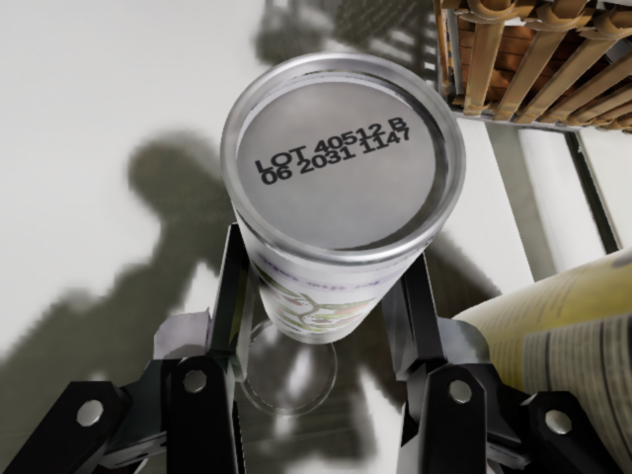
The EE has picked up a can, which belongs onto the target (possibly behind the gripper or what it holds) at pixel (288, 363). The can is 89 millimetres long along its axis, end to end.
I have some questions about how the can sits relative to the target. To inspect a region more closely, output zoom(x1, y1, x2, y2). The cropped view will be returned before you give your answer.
zoom(190, 94, 570, 474)
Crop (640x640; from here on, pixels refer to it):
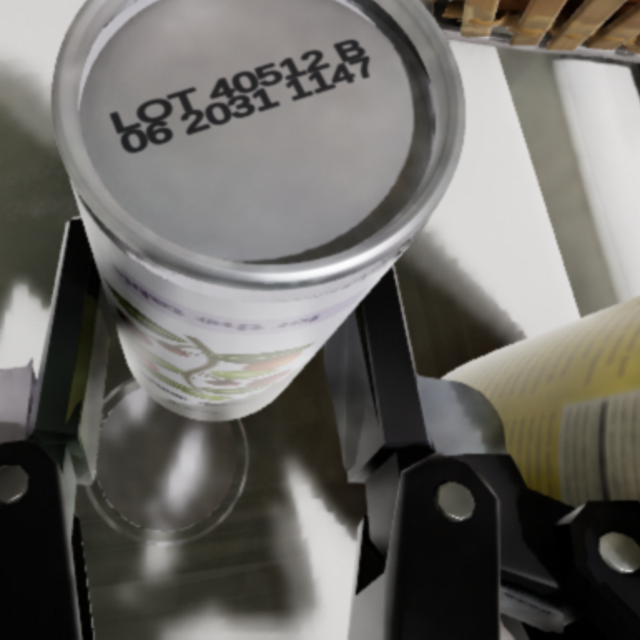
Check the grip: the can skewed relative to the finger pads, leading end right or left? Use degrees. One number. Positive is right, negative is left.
0
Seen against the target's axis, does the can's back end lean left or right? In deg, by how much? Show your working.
Leading end at (213, 326)
50 mm back along its center line: (231, 242)
If it were straight, that would be at (266, 248)
The difference has a component of 35.4 px left
At about 6.47 px/mm, that's 35.4 / 6.47 = 5.5 mm
Its back end leans asin(5.5 / 50) = 6° that way, so its leading end points right
Final answer: 6 degrees left
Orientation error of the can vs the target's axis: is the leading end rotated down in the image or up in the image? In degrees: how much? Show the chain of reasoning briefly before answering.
Leading end at (213, 326)
50 mm back along its center line: (231, 242)
If it were straight, that would be at (266, 248)
The difference has a component of 5.1 px up in the image
At about 6.18 px/mm, that's 5.1 / 6.18 = 0.8 mm
Its back end leans asin(0.8 / 50) = 1° that way, so its leading end points down in the image
Final answer: 1 degree down
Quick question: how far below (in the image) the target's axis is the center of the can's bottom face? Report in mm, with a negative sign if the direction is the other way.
-25.3
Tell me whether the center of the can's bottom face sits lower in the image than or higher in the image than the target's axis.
Higher
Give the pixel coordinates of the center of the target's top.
(167, 454)
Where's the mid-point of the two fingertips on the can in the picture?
(224, 246)
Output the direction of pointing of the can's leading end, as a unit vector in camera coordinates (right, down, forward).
[-0.05, 0.37, 0.93]
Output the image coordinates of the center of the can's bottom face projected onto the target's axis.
(179, 446)
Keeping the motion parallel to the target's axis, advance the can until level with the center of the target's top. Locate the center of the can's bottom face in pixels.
(198, 349)
